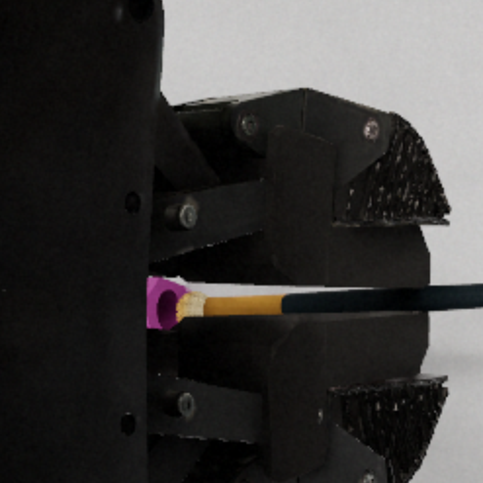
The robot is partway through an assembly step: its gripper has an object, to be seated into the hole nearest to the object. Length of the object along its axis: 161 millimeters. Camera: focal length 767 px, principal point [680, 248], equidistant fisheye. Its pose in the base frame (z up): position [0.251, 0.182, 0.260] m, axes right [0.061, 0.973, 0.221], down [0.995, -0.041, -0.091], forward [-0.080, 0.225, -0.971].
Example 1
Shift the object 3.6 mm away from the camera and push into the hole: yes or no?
Yes. It's already straight, so go ahead.
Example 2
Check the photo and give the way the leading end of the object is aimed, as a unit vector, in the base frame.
[0.00, -0.90, -0.44]
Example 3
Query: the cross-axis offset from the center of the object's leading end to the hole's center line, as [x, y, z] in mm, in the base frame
[-0.5, 1.6, -3.2]
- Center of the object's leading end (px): [180, 310]
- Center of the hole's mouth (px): [168, 310]
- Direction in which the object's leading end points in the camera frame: [-0.97, 0.07, 0.22]
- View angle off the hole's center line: 38 degrees
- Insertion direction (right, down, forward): [-0.97, 0.08, 0.23]
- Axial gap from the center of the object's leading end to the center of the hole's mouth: 11.4 mm
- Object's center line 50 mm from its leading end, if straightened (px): [284, 305]
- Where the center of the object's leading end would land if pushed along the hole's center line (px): [161, 311]
